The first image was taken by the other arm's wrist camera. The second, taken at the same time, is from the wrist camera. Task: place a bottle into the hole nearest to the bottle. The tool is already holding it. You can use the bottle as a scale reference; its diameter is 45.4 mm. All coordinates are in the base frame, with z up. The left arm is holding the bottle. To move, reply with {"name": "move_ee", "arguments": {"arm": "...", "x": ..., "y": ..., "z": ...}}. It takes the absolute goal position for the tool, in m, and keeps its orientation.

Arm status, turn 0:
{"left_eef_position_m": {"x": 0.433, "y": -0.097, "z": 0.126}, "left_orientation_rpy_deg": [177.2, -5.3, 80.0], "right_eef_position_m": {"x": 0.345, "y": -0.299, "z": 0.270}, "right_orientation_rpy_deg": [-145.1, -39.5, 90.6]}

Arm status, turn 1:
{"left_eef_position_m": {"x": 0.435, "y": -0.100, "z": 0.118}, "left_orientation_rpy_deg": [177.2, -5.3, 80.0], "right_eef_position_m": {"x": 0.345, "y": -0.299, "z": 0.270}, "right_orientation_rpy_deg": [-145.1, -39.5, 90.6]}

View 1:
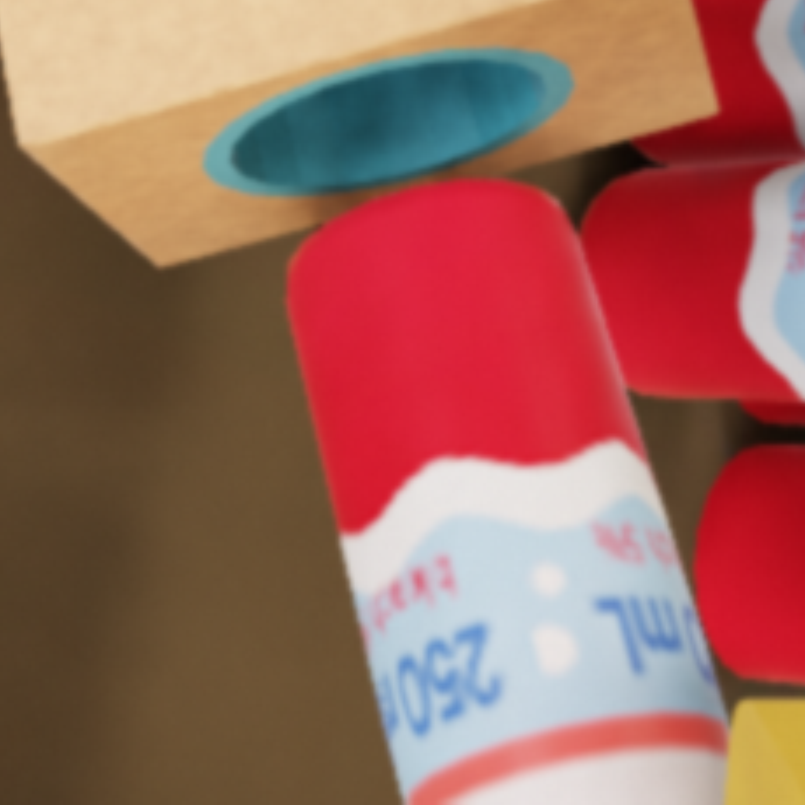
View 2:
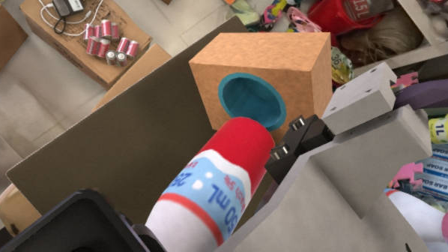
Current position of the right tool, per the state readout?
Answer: {"x": 0.345, "y": -0.299, "z": 0.270}
